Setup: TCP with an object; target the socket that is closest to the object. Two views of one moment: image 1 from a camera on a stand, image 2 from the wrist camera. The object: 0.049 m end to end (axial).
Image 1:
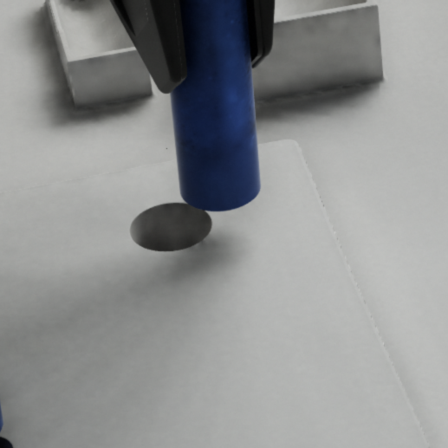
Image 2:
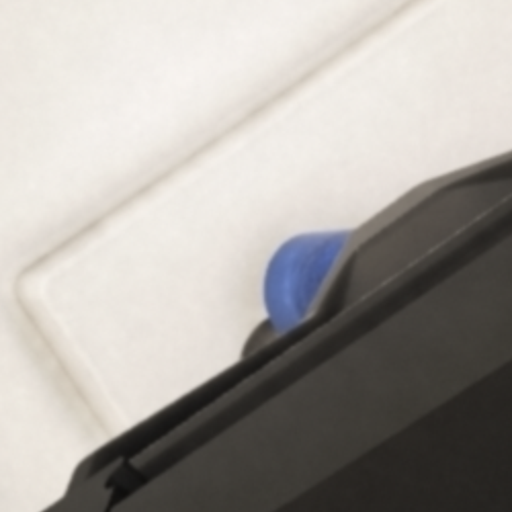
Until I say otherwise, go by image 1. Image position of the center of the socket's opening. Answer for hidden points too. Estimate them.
(170, 226)
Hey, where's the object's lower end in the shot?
(220, 190)
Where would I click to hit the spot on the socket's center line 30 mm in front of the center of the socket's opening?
(153, 99)
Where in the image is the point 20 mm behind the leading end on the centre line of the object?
(212, 104)
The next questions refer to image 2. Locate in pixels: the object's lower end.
(312, 291)
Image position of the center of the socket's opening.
(293, 369)
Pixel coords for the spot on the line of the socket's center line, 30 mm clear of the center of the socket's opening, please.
(397, 385)
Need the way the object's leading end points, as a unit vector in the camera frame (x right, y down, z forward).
[-0.42, 0.01, 0.91]
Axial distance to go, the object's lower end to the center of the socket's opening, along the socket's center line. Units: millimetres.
9.6 mm
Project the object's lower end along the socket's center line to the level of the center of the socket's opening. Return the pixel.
(282, 289)
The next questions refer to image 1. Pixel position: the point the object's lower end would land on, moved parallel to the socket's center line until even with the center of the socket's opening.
(225, 230)
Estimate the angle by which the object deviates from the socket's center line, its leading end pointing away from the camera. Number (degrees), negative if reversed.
0
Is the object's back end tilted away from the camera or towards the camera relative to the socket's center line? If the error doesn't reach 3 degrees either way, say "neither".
neither
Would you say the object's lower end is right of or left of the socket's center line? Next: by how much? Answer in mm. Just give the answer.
10.7 mm right
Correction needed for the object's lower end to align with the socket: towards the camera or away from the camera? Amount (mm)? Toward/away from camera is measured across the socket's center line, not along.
3.8 mm away
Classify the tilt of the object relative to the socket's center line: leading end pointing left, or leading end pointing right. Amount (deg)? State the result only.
1 degree left
